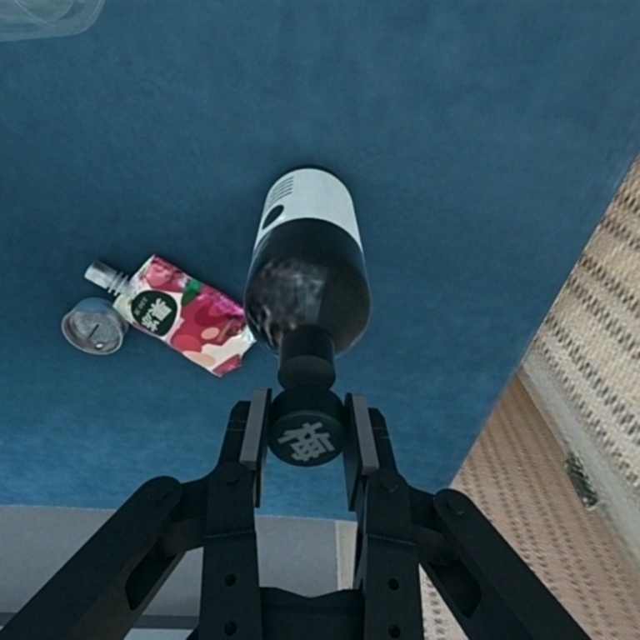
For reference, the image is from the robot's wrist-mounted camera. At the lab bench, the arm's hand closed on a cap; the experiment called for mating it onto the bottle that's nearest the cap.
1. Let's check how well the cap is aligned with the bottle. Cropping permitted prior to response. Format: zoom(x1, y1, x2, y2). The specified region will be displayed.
zoom(210, 320, 350, 460)
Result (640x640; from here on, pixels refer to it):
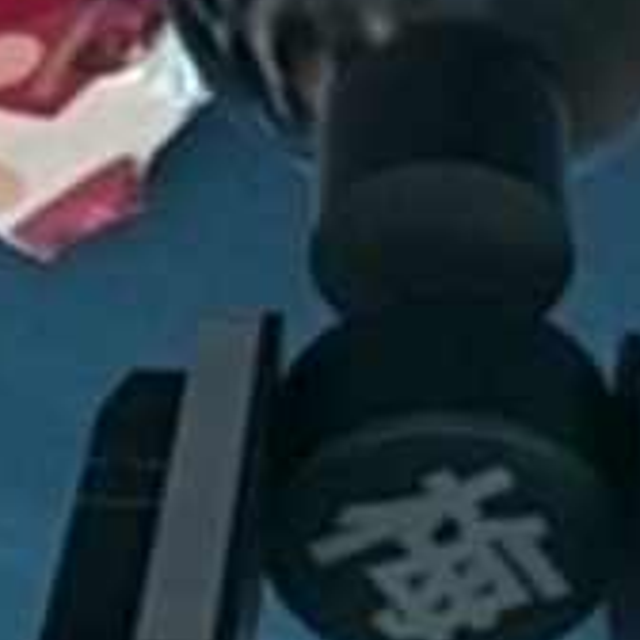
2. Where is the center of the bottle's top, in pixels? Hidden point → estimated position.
(442, 260)
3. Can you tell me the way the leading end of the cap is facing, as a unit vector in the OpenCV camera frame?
[-0.03, -0.52, 0.86]
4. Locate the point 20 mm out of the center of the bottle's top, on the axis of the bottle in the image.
(439, 437)
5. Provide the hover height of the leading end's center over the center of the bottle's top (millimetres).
12.4 mm
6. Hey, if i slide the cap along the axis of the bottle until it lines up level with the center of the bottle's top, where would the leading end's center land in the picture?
(445, 318)
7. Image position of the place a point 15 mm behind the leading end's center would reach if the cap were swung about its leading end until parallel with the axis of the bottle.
(441, 570)
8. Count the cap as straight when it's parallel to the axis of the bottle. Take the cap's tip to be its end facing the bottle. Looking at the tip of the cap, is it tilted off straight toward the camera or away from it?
Away
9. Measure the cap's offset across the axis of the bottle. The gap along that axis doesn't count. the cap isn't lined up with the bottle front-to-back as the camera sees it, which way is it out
back, away from the camera
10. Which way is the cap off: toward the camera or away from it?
Away from the camera, 7.5 mm.
